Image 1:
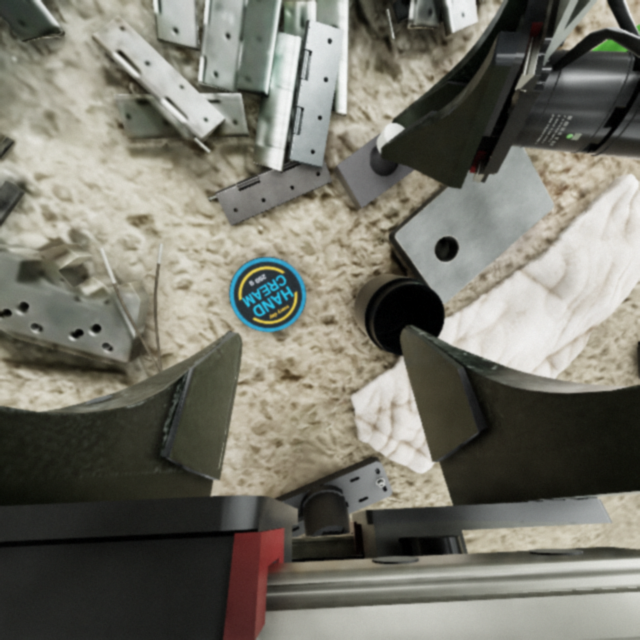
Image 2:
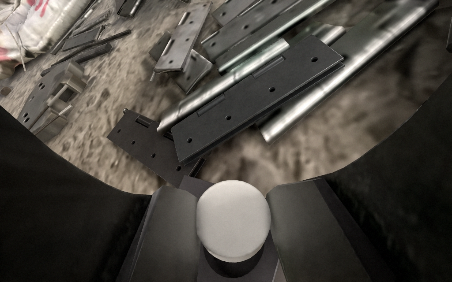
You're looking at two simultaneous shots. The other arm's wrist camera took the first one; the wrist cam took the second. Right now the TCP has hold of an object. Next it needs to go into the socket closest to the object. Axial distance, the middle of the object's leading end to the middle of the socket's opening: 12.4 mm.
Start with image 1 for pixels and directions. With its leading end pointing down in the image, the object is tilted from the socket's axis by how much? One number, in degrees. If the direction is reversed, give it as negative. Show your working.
Leading end at [389, 147]
10 mm back along its center line: [394, 140]
If it were straight, that would be at [393, 144]
The difference has a component of 4.2 px up in the image
At about 1.14 px/mm, that's 4.2 / 1.14 = 3.7 mm
Its back end leans asin(3.7 / 10) = 22° that way, so its leading end points down in the image
=> +22
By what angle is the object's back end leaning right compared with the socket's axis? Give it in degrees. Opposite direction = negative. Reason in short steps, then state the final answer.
Leading end at [389, 147]
10 mm back along its center line: [394, 140]
If it were straight, that would be at [393, 144]
The difference has a component of 2.0 px right
At about 0.98 px/mm, that's 2.0 / 0.98 = 2.0 mm
Its back end leans asin(2.0 / 10) = 12° that way, so its leading end points left
=> +12
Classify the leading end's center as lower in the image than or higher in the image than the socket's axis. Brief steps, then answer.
Leading end at [389, 147], socket at [384, 159]
Gap along the axis ≈ 12.4 mm
Pushed straight in, it lands at [385, 151]
Its miss has a component of 7.6 px up in the image
Scale that way ≈ 1.05 px/mm
Offset = 7.6 / 1.05 = 7.2 mm
=> Higher
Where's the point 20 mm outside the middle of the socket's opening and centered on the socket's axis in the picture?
[391, 153]
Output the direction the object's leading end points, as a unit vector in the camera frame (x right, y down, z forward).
[-0.31, 0.14, 0.94]
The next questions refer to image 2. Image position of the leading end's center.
[232, 224]
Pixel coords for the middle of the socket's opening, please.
[232, 239]
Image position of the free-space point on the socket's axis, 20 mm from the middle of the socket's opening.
[211, 230]
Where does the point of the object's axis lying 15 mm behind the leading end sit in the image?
[232, 214]
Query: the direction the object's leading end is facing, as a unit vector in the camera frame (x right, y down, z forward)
[0.04, 0.55, 0.83]
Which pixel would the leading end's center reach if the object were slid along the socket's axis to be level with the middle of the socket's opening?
[244, 230]
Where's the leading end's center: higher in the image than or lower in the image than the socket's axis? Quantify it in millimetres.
Higher, 5.8 mm
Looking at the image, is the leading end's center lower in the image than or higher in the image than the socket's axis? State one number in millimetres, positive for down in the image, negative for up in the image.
-5.8
